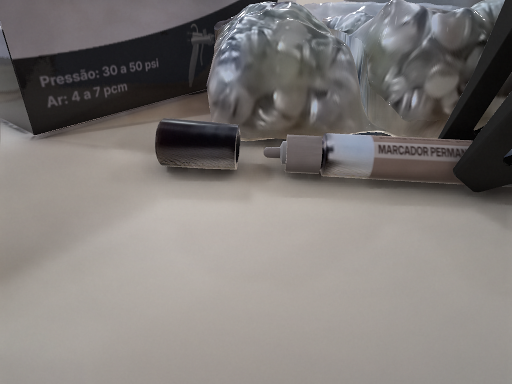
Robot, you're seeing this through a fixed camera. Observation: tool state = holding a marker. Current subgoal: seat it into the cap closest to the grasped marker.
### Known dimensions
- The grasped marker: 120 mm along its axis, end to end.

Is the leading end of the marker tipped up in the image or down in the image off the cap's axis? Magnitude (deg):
1° down
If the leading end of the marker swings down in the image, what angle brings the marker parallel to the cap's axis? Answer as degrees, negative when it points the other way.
-1
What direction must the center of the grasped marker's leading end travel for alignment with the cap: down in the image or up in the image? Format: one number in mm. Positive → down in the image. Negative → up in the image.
-1
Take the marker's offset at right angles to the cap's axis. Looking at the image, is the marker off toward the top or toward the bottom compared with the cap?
It's off toward the bottom of the image.
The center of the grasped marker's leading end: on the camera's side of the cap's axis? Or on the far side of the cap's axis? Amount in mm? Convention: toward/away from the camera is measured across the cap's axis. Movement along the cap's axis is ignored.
Can't tell exactly from this view: somewhere between 10 mm to the camera's side and 5 mm to the far side. A closer look or another angle would help.
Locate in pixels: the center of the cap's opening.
(237, 147)
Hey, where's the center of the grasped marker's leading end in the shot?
(263, 152)
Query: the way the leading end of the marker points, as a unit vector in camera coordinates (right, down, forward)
[-1.00, -0.06, 0.04]
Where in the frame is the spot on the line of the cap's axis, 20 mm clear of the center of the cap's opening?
(285, 151)
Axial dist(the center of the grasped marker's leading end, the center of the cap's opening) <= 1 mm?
no
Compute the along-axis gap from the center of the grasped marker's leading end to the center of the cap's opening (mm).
11
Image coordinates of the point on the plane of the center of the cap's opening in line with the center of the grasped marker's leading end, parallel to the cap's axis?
(238, 150)
